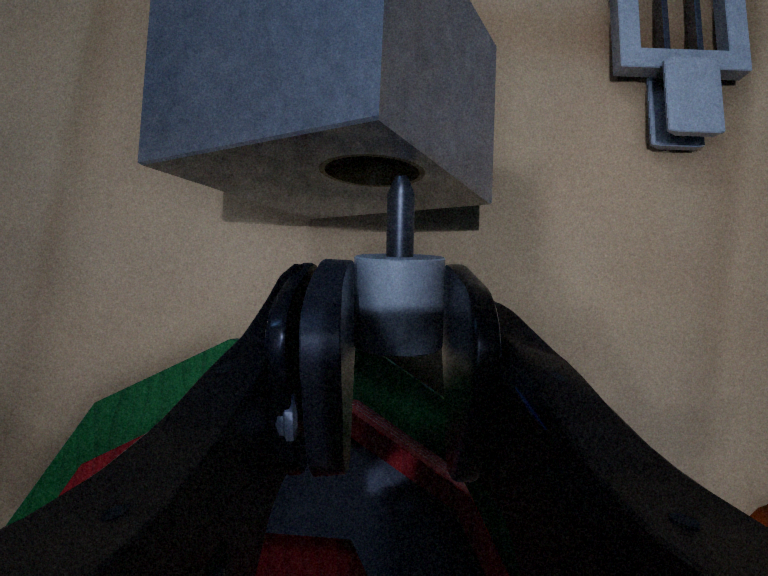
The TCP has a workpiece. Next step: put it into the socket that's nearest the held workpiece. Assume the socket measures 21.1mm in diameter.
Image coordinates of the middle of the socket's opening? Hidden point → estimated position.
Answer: (372, 172)

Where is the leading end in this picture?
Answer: (401, 175)

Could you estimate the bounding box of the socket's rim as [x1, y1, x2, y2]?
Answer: [324, 156, 419, 185]

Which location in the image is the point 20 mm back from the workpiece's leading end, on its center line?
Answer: (399, 268)

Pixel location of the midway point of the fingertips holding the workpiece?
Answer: (398, 283)

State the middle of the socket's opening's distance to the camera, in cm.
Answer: 11.2 cm

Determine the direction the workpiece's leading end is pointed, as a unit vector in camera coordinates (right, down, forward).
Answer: [0.02, -0.99, -0.14]

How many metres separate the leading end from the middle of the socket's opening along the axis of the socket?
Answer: 0.0015 m

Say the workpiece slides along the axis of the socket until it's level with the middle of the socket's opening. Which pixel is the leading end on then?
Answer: (401, 168)

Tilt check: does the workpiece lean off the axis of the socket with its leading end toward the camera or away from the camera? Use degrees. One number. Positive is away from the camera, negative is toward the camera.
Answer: -12

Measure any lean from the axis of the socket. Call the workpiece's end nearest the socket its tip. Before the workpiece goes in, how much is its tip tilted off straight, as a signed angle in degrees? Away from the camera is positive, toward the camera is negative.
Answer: -12°

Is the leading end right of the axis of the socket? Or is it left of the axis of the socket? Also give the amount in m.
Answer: 0.0064 m right

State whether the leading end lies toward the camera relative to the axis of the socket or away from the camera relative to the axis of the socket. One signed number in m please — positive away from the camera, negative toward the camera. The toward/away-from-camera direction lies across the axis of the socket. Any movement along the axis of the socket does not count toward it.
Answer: -0.0037

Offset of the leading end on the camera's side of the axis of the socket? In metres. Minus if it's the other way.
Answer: 0.0037
